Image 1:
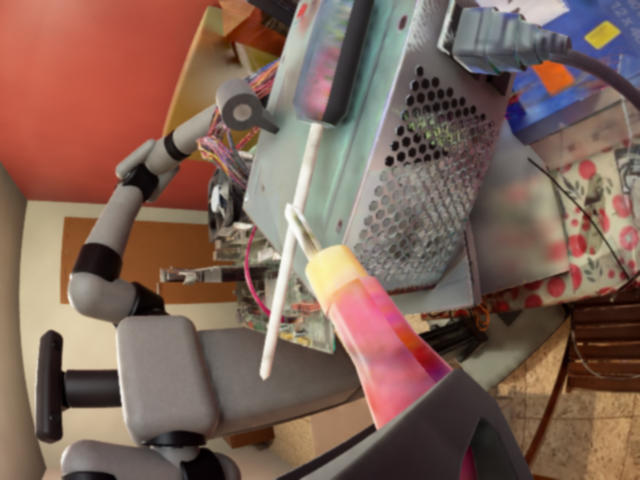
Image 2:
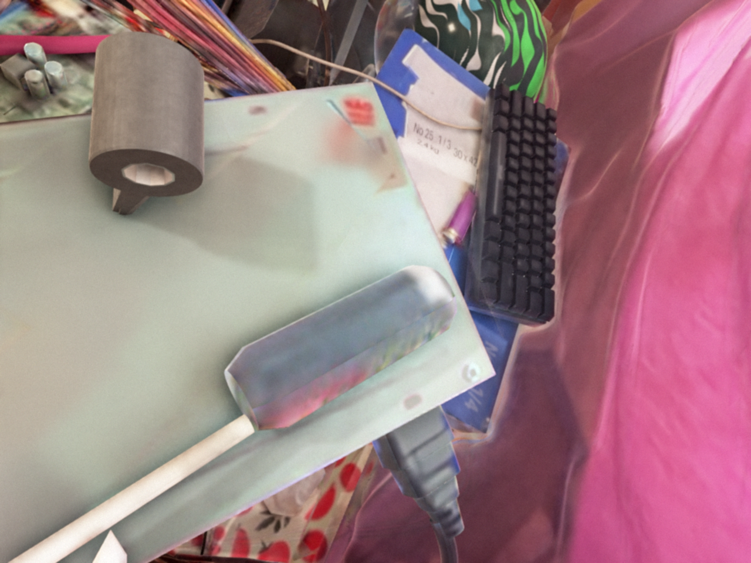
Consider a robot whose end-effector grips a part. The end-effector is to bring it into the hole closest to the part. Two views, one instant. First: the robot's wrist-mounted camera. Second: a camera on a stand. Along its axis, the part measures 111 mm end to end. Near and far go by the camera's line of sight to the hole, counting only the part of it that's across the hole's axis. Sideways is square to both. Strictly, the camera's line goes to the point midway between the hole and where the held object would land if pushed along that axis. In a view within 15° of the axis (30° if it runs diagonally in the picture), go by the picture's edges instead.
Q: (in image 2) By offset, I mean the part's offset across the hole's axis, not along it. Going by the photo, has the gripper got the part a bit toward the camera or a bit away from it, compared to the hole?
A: A bit away from the camera, 5 mm.

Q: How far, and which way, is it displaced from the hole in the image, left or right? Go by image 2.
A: 4 mm left

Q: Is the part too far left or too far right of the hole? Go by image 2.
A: left
